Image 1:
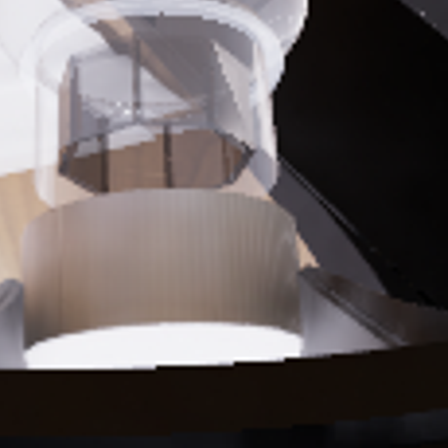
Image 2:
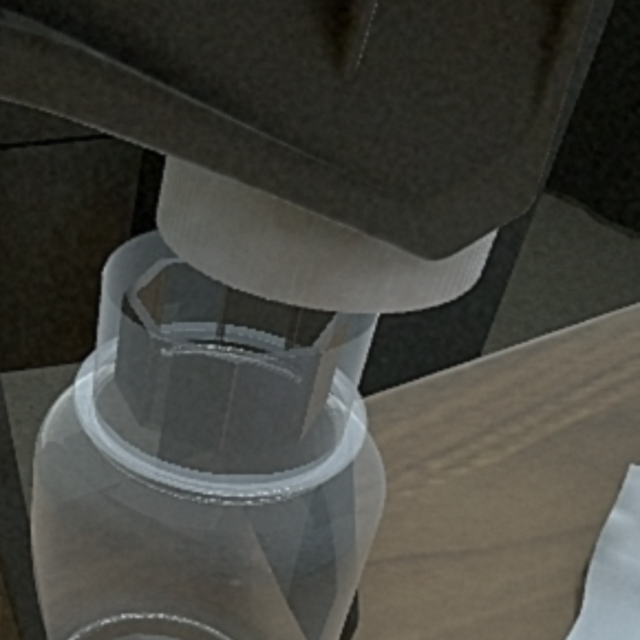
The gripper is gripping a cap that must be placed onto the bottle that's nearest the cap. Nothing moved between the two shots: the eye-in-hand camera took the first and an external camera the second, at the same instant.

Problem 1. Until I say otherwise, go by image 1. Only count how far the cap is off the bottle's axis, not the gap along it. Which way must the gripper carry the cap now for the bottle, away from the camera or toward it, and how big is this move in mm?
Toward the camera, 10.1 mm.

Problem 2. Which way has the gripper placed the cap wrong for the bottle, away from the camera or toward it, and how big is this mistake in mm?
Away from the camera, 10.1 mm.

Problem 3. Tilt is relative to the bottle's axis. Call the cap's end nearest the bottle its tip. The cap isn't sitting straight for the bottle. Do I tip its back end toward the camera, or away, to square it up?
Toward

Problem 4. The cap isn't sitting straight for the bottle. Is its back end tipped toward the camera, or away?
Away
